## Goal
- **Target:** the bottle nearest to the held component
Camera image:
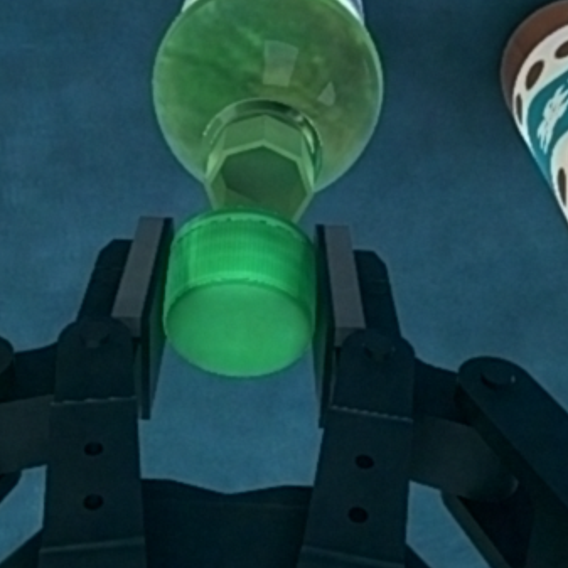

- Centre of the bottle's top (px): (258, 189)
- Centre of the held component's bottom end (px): (243, 260)
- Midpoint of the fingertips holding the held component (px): (241, 275)
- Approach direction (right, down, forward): [0.05, -0.35, 0.93]
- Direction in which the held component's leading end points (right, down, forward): [0.04, -0.57, 0.82]
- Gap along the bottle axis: 25 mm
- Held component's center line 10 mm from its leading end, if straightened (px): (240, 287)
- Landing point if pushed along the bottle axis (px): (248, 202)

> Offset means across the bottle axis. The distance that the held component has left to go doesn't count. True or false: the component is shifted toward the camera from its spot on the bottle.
False

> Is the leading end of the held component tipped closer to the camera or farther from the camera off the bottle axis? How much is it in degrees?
14° closer
